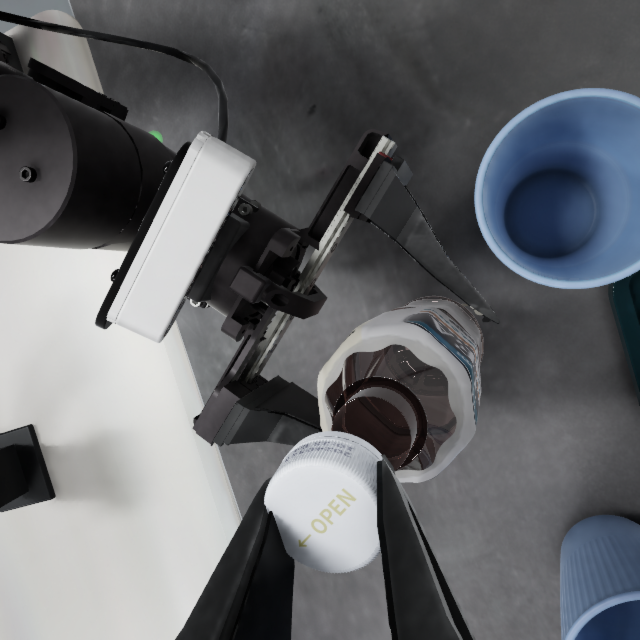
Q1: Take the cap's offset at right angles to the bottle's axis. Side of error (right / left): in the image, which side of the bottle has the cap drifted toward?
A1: Left
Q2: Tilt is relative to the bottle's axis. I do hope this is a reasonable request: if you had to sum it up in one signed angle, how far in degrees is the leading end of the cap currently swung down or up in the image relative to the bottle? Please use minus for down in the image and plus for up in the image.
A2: +9°
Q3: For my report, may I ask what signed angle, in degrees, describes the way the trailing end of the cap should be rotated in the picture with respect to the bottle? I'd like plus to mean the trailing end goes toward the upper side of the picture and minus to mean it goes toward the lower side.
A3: +9°
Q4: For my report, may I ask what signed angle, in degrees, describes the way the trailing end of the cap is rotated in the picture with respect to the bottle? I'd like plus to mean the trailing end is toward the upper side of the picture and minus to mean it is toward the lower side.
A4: -9°
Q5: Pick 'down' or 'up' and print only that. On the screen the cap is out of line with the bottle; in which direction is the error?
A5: down
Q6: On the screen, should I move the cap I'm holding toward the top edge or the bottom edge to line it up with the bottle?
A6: top
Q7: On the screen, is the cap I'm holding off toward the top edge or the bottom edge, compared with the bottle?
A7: bottom
